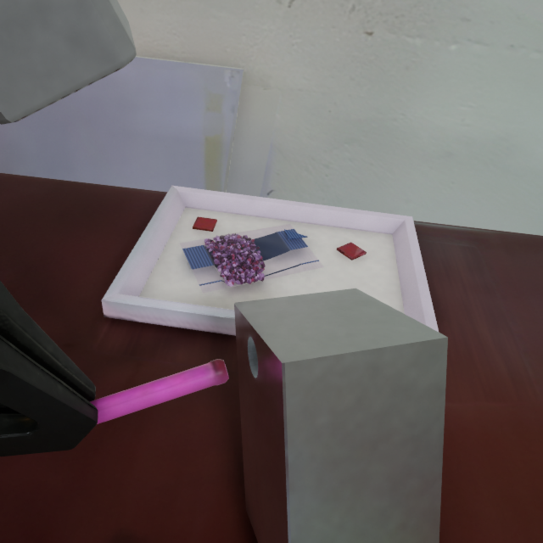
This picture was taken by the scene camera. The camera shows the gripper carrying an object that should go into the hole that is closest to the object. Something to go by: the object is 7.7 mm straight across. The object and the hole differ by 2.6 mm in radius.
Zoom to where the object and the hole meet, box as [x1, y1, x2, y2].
[100, 280, 280, 460]
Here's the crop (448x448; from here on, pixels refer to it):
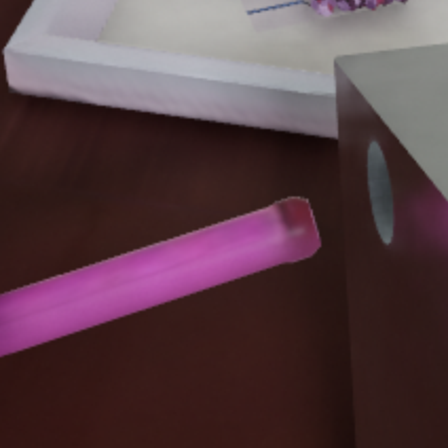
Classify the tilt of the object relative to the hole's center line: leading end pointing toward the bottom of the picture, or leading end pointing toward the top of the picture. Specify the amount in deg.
up, 9°
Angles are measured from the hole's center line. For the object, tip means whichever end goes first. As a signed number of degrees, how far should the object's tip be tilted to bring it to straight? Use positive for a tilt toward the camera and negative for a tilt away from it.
-11°
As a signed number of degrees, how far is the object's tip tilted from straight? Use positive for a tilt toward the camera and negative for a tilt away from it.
+11°
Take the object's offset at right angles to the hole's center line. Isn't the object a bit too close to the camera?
No
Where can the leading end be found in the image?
(314, 222)
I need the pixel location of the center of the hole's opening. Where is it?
(380, 192)
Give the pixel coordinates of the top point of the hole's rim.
(372, 140)
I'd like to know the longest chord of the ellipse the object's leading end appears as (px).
62 px
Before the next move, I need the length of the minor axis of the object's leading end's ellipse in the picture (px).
2 px
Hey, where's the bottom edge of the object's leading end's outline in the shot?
(323, 252)
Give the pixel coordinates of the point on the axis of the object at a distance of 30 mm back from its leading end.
(81, 298)
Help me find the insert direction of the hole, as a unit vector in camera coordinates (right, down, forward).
[0.96, -0.10, 0.27]
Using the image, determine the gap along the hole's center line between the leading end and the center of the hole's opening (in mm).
8.2 mm
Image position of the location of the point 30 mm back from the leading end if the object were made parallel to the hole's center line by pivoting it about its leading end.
(68, 260)
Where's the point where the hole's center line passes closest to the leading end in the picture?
(315, 201)
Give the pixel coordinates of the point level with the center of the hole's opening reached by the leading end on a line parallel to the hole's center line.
(377, 212)
